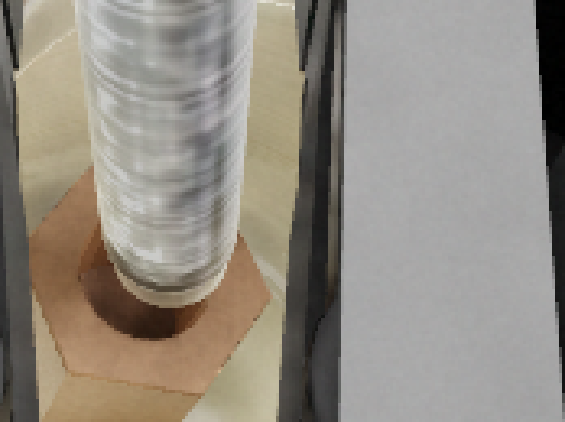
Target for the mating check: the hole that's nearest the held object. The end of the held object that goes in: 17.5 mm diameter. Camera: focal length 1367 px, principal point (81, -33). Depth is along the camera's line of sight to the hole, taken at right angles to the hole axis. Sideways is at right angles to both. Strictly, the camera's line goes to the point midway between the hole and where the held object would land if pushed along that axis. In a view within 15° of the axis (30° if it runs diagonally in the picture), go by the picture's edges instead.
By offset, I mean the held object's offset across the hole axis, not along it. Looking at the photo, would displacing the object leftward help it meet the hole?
Yes
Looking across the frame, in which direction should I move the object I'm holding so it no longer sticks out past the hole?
To the left.
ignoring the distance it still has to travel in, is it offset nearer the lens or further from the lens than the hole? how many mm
nearer the lens, 1 mm
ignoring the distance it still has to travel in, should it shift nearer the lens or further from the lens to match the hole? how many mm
further from the lens, 1 mm
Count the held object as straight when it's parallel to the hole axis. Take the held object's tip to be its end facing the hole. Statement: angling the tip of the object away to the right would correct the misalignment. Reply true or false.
false
